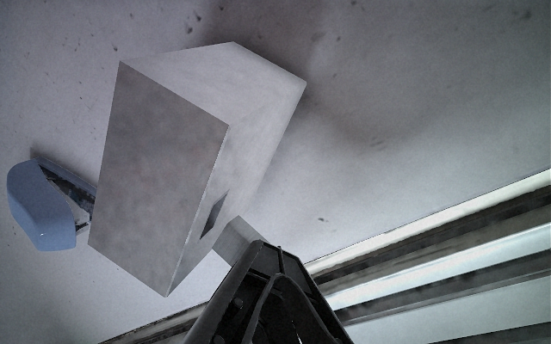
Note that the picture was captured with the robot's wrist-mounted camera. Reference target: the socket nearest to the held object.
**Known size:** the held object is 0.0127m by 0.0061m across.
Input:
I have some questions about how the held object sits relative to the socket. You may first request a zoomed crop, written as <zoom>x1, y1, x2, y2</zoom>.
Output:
<zoom>160, 160, 270, 270</zoom>
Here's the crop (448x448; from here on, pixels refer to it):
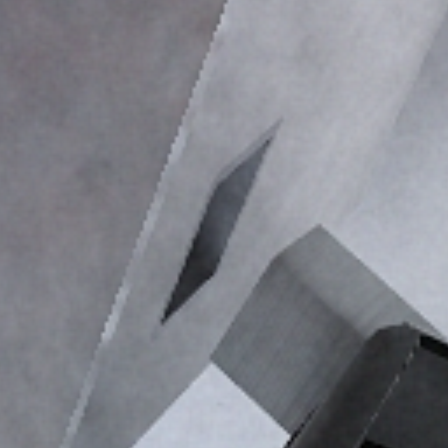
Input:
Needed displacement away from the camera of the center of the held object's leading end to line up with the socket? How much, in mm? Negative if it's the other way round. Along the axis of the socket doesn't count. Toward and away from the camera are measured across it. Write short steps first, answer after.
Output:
Leading end at (262, 293), socket at (215, 232)
Gap along the axis ≈ 5.8 mm
Pushed straight in, it lands at (200, 253)
Its miss has a component of 0.5 px towards the camera
Scale that way ≈ 2.9 px/mm
Offset = 0.5 / 2.9 = 0.2 mm
=> 0.2
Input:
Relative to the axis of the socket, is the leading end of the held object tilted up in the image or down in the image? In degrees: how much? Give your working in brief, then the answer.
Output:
Leading end at (262, 293)
10 mm back along its center line: (358, 381)
If it were straight, that would be at (372, 363)
The difference has a component of 22.5 px down in the image
At about 13.58 px/mm, that's 22.5 / 13.58 = 1.7 mm
Its back end leans asin(1.7 / 10) = 10° that way, so its leading end points up in the image
=> up, 10°
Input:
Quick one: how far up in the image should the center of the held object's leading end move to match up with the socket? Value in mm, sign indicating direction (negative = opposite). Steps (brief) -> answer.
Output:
Leading end at (262, 293), socket at (215, 232)
Gap along the axis ≈ 5.8 mm
Pushed straight in, it lands at (200, 253)
Its miss has a component of 25.5 px down in the image
Scale that way ≈ 13.21 px/mm
Offset = 25.5 / 13.21 = 1.9 mm
=> 1.9
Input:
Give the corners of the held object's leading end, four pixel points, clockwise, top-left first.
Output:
(273, 256), (319, 223), (251, 327), (206, 362)
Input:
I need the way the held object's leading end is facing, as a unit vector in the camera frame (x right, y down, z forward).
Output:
[-0.75, -0.64, 0.19]
